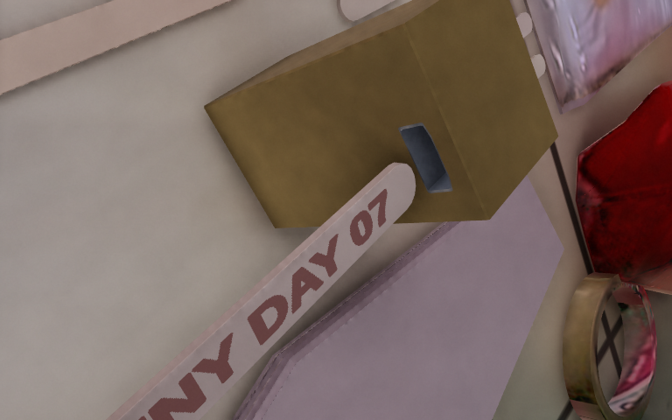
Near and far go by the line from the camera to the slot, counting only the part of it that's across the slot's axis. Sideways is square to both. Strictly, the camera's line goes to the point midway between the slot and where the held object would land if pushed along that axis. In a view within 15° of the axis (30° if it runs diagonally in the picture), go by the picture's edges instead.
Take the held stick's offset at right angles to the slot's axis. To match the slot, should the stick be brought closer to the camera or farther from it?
Closer

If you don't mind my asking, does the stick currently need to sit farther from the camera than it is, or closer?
closer

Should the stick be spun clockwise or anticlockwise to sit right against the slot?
anticlockwise

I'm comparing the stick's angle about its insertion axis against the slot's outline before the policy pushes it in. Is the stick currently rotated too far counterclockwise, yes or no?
No.
